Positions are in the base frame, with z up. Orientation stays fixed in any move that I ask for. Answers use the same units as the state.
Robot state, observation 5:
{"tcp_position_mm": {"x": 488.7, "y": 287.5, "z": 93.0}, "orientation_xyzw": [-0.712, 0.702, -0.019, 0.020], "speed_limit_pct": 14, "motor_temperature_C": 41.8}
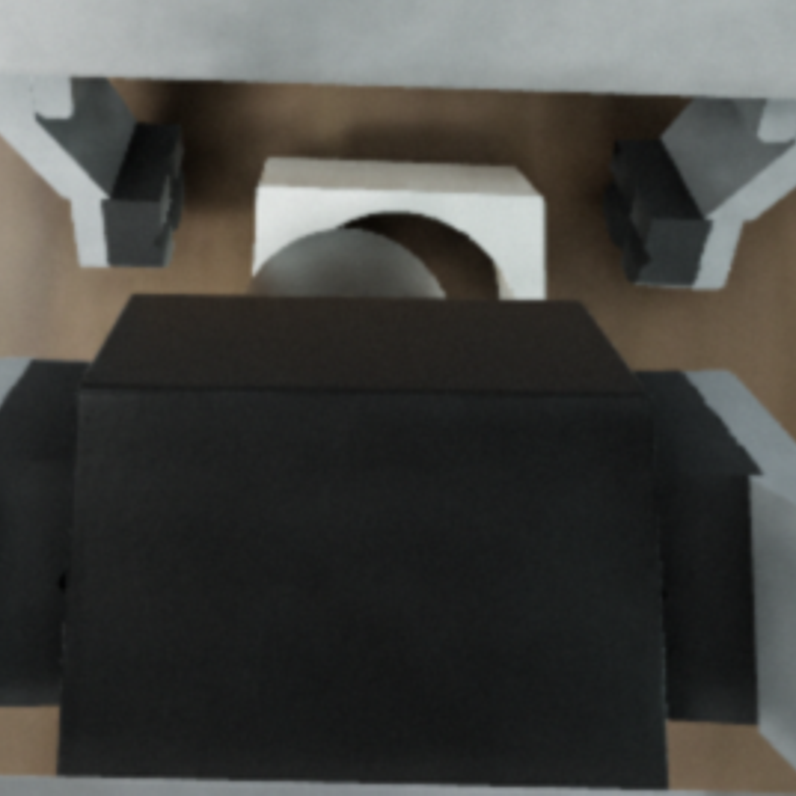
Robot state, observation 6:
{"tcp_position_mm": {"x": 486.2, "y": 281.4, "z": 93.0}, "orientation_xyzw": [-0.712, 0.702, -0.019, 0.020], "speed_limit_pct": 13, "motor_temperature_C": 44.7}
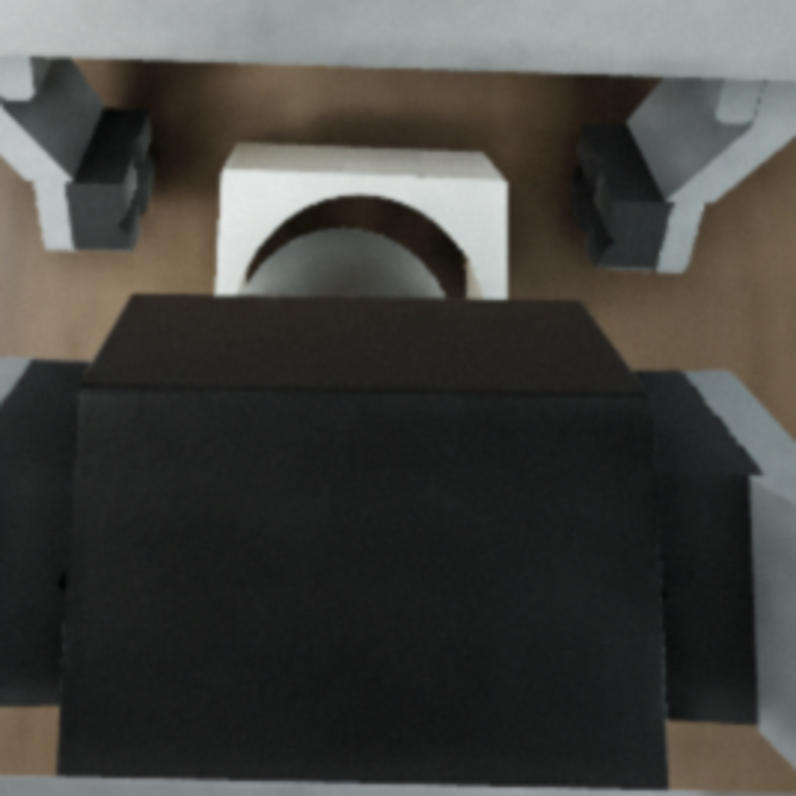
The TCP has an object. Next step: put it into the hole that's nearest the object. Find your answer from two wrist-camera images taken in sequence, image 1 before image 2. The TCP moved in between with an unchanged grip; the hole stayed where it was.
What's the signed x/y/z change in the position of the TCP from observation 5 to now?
{"x": -2.5, "y": -6.1, "z": 0.0}
